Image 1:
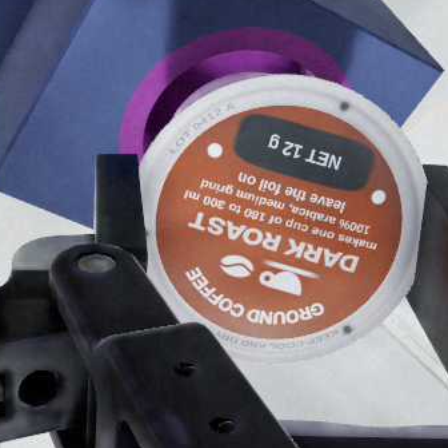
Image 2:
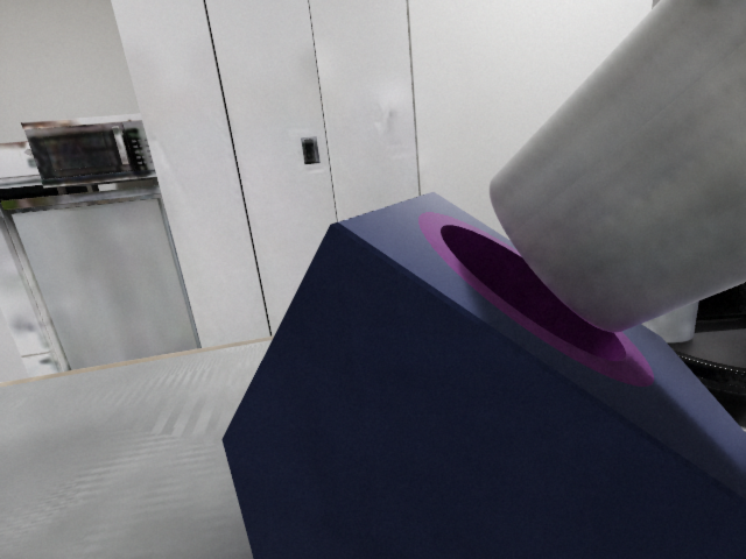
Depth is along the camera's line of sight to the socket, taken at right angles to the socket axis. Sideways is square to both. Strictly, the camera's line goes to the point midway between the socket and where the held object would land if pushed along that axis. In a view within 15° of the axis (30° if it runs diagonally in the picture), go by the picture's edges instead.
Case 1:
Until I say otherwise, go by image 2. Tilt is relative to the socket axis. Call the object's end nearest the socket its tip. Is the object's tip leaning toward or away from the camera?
It's leaning away from the camera.
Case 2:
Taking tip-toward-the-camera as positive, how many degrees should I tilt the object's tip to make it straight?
8 degrees
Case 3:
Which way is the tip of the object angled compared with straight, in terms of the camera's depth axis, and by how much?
Away from the camera, 8°
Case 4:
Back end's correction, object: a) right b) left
b
